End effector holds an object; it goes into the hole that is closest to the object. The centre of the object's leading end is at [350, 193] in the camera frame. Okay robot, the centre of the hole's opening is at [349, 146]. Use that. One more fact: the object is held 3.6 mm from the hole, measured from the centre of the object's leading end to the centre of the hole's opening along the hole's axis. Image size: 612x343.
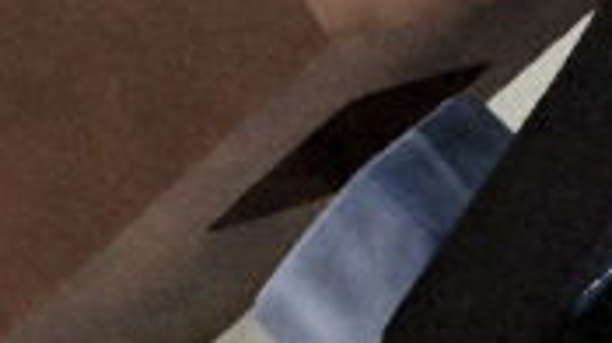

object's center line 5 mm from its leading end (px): [397, 240]
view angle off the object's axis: 86°
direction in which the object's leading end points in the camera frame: [-0.71, -0.70, 0.03]
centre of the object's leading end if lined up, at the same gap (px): [374, 186]
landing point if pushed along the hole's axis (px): [324, 153]
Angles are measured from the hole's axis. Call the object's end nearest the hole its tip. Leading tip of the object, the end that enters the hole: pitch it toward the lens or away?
Away
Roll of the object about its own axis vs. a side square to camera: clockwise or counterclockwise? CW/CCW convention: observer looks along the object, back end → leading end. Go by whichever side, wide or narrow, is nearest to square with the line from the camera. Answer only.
counterclockwise
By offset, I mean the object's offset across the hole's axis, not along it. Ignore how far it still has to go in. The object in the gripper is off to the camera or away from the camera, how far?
To the camera, 2.6 mm.
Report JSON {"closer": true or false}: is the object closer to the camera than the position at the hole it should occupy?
{"closer": true}
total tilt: 15°
